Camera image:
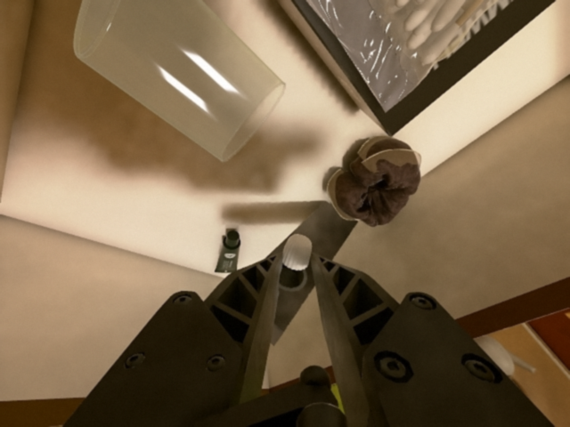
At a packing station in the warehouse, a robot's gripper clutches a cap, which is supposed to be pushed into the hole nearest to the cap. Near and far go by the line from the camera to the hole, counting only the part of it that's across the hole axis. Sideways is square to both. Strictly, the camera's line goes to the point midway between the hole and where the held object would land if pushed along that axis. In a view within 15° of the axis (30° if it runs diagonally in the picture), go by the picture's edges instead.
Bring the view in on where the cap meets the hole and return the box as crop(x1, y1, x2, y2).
crop(240, 220, 340, 320)
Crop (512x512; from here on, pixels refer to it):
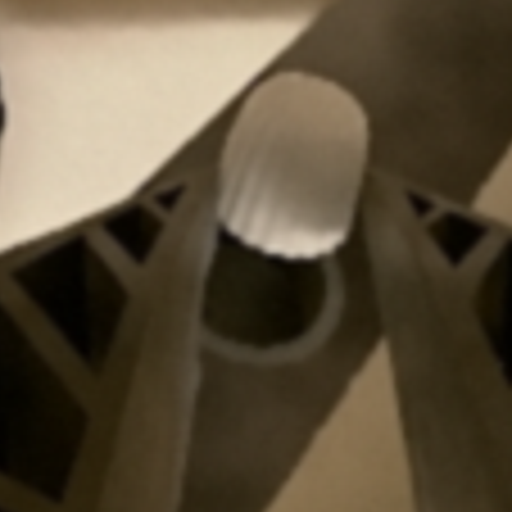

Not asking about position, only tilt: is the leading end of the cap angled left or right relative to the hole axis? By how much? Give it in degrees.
8° right

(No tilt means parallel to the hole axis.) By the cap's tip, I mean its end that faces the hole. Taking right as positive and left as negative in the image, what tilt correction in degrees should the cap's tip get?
-8°

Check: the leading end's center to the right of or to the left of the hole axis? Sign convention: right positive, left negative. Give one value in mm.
-0.4

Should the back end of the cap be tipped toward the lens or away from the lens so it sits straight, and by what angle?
Toward the lens, 11°

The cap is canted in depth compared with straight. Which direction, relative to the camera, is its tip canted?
Toward the camera

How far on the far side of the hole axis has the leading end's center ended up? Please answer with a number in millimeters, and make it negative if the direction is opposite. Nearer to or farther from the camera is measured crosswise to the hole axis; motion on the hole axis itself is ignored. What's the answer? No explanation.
0.3

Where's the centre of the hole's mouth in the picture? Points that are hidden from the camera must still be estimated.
[250, 272]

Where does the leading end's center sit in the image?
[280, 205]

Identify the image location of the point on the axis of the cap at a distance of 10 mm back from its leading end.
[302, 132]

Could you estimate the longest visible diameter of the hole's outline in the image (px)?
163

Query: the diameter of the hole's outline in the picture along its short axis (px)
133

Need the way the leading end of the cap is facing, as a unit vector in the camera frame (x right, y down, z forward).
[-0.21, 0.86, 0.47]

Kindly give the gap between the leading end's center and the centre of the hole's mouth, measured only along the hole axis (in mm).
12.6

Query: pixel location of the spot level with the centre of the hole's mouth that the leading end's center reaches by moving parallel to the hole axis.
[248, 268]
